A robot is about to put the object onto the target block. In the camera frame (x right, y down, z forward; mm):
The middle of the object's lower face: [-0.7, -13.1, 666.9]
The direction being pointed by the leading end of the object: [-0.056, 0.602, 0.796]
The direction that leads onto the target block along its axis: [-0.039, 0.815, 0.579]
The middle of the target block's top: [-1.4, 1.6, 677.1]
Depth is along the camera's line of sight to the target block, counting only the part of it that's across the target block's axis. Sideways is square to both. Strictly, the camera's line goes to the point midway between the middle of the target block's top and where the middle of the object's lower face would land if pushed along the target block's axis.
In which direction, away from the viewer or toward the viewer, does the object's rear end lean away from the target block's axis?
Toward

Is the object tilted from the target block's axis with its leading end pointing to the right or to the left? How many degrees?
Left, 2°

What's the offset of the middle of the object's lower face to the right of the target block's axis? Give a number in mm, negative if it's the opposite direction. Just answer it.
0

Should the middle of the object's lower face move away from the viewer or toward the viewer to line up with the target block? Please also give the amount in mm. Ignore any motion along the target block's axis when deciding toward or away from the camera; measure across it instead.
0 mm
